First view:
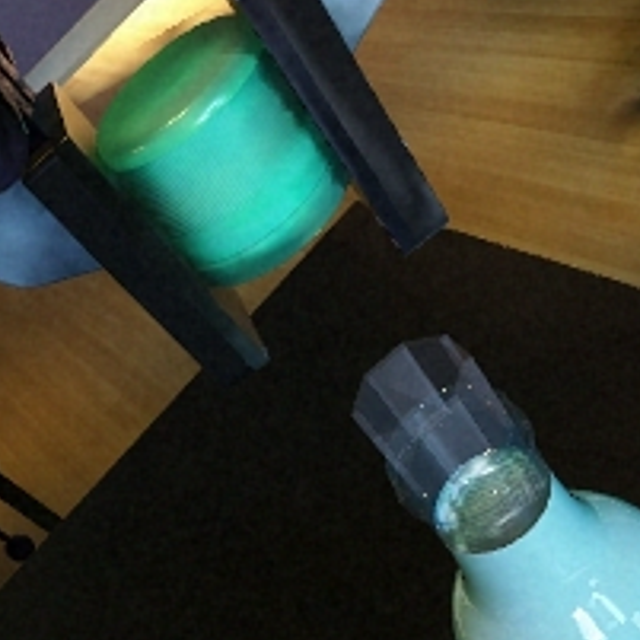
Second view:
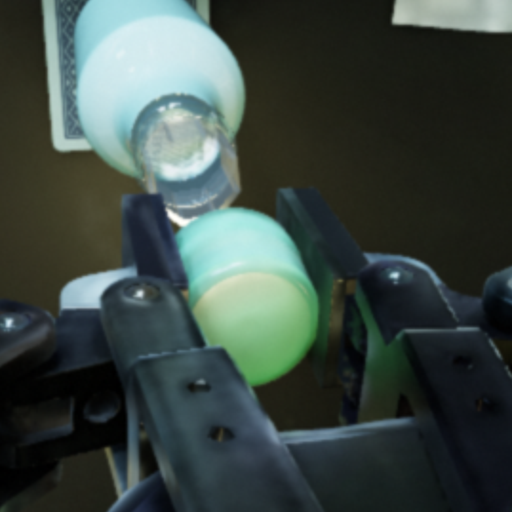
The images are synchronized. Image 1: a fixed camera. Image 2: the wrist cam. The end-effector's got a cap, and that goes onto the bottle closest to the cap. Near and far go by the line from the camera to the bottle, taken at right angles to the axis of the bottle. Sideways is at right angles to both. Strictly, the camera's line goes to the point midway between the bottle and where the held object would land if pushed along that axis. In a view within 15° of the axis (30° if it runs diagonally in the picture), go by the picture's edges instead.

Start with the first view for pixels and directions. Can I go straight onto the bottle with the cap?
Not yet. Shift the cap 1.7 mm to the right and 6.0 mm toward the viewer. Then slide it straight on.
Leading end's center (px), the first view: [269, 215]
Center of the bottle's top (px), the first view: [409, 386]
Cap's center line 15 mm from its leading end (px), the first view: [198, 120]
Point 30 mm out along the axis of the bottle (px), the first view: [303, 239]
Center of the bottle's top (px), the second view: [194, 181]
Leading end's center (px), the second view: [228, 272]
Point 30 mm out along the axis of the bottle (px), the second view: [216, 237]
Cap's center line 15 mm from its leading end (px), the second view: [243, 312]
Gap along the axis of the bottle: 32.5 mm
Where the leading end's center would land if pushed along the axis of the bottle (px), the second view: [203, 206]
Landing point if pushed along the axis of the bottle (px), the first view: [386, 373]
